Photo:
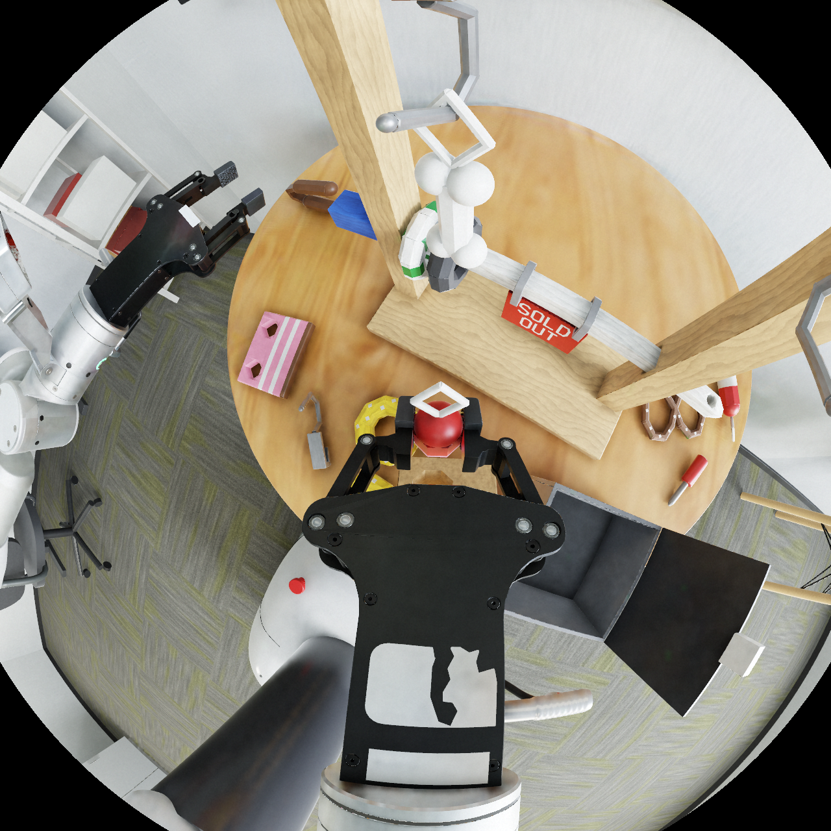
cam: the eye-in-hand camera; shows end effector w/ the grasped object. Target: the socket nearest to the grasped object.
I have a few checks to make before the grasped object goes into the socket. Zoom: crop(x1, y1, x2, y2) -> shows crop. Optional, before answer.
crop(270, 260, 570, 560)
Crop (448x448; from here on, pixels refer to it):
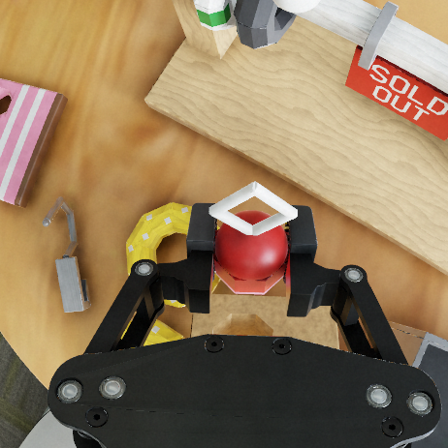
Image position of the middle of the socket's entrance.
(242, 339)
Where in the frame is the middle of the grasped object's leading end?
(250, 262)
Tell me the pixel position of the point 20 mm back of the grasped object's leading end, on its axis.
(251, 236)
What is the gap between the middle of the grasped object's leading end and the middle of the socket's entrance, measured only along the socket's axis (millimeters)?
36.9
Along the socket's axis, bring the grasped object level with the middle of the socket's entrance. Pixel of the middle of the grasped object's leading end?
(245, 320)
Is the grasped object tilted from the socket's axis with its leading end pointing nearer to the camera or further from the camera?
further
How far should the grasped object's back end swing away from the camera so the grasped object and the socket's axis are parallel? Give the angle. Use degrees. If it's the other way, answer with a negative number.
16
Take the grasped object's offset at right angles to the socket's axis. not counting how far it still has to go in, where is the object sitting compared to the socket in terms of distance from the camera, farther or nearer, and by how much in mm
farther, 8.3 mm
